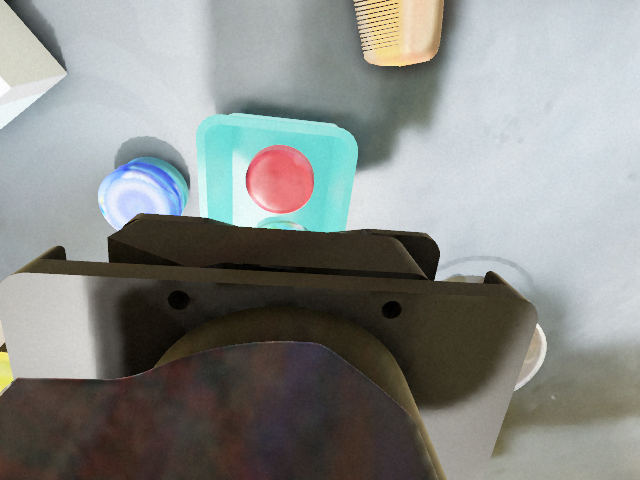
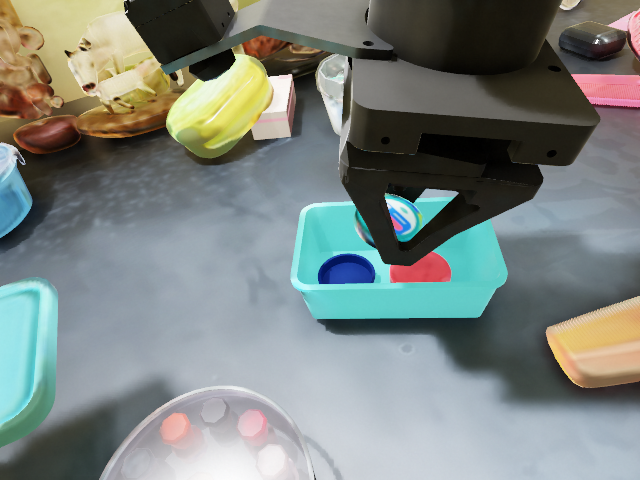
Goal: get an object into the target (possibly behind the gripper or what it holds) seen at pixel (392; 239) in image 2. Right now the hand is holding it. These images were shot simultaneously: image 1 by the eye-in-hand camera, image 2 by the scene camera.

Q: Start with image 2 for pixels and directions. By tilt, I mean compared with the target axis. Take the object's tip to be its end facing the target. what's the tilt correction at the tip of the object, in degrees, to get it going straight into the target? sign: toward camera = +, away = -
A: +2.9°

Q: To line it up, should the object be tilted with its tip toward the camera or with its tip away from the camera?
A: Tilt it 2.9° with its tip toward the camera.

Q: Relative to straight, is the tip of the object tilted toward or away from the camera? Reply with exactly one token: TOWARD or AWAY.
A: AWAY

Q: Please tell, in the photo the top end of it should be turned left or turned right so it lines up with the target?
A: left

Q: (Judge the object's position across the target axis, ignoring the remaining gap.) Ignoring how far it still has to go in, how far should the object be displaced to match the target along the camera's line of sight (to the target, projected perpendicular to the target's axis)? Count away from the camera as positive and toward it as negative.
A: +5.7 mm

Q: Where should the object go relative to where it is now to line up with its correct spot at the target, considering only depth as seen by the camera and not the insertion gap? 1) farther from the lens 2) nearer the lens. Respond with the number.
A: 1

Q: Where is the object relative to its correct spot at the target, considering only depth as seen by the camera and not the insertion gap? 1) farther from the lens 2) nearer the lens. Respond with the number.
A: 2

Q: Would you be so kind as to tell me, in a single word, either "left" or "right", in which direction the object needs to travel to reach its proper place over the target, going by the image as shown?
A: right

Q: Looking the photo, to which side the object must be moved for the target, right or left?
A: Right
